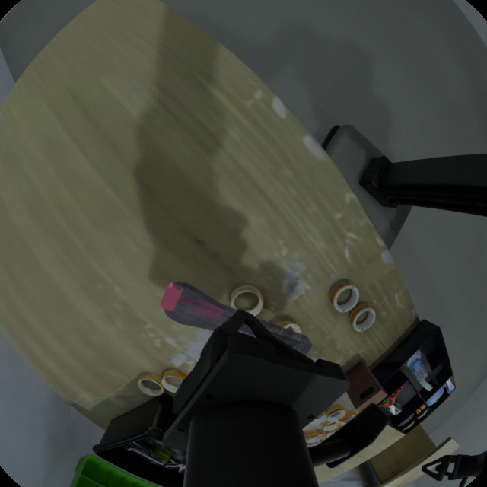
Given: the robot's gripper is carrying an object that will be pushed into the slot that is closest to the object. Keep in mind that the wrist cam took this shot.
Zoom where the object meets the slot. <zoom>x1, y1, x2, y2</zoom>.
<zoom>240, 270, 410, 440</zoom>
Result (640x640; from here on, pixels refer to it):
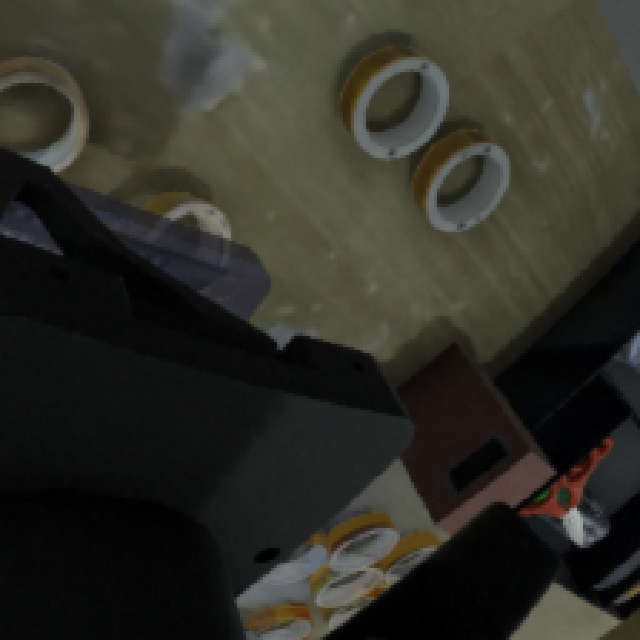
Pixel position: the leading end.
(254, 294)
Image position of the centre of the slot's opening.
(477, 464)
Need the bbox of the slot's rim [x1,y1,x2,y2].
[446, 435, 508, 493]
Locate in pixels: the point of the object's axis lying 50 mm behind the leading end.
(94, 243)
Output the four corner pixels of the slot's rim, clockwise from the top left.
(446, 473), (495, 435), (508, 454), (457, 493)
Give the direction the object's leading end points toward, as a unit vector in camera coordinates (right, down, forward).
[0.88, 0.43, 0.20]
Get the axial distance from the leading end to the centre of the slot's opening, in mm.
148.4 mm
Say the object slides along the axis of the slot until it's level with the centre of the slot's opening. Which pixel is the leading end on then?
(477, 464)
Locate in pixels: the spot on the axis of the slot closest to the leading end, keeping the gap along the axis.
(253, 294)
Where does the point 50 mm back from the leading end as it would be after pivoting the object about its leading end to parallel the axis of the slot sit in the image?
(131, 194)
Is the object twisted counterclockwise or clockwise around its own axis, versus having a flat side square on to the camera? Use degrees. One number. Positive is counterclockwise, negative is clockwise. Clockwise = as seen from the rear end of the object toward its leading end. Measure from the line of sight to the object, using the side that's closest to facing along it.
-30
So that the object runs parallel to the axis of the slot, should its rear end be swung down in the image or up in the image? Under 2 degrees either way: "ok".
Up
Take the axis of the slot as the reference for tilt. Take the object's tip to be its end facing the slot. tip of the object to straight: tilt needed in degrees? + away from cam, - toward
+2°
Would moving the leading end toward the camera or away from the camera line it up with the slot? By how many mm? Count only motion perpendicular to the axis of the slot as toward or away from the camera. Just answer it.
Away, 0.3 mm
